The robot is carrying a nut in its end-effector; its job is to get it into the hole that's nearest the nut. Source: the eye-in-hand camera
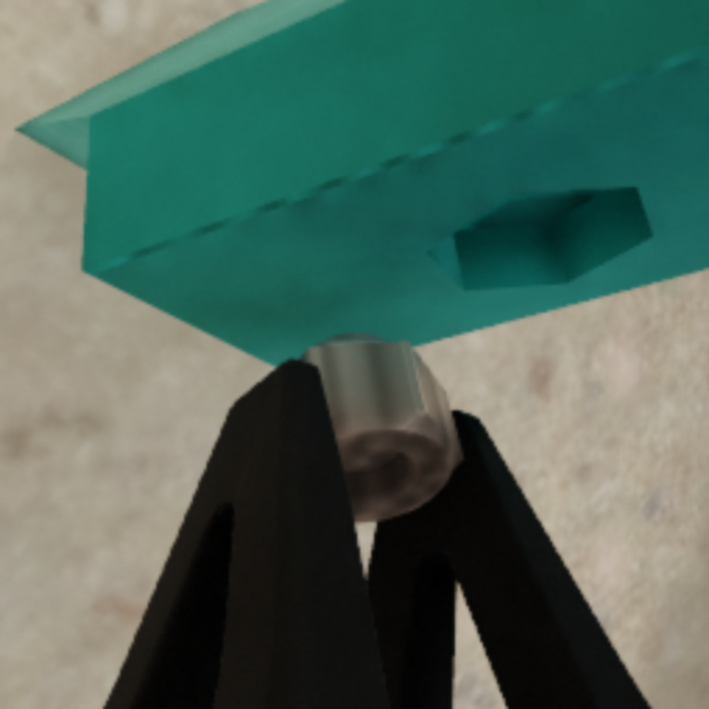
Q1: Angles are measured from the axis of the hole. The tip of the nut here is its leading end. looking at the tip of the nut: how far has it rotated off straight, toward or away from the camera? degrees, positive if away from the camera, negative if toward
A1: +19°
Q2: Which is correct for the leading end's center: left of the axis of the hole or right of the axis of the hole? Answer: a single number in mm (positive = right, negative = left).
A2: -25
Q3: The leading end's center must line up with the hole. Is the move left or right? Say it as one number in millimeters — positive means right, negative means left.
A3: 25
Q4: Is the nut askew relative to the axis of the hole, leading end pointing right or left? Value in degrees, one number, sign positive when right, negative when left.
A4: -5
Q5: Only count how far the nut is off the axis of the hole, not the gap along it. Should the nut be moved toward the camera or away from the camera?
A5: toward the camera
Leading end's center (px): (349, 368)
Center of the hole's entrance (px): (541, 244)
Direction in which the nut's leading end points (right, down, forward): [-0.12, -0.67, 0.73]
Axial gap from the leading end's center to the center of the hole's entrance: 11 mm
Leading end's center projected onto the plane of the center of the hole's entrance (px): (341, 290)
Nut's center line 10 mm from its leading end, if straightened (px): (358, 449)
